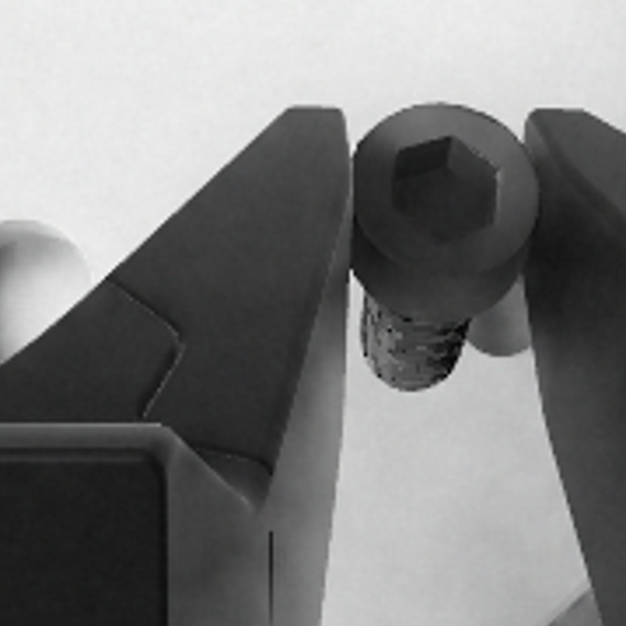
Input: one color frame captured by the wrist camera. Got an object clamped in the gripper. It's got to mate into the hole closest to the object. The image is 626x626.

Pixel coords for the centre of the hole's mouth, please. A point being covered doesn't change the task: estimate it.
(502, 308)

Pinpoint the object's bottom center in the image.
(410, 340)

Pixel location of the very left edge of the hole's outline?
(455, 309)

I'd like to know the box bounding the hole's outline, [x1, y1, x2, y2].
[456, 261, 548, 355]

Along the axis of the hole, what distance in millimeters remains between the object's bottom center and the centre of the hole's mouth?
Unclear from nearly end-on: about 16 to 32 mm. A look from the side would settle it.

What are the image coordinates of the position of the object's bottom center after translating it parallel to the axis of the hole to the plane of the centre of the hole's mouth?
(432, 382)

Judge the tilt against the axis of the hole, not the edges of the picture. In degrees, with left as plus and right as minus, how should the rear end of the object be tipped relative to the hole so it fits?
+10°

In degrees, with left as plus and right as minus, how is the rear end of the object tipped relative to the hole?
-10°

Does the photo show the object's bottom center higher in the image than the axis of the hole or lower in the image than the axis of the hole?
lower

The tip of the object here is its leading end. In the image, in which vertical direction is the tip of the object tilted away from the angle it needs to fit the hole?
Down
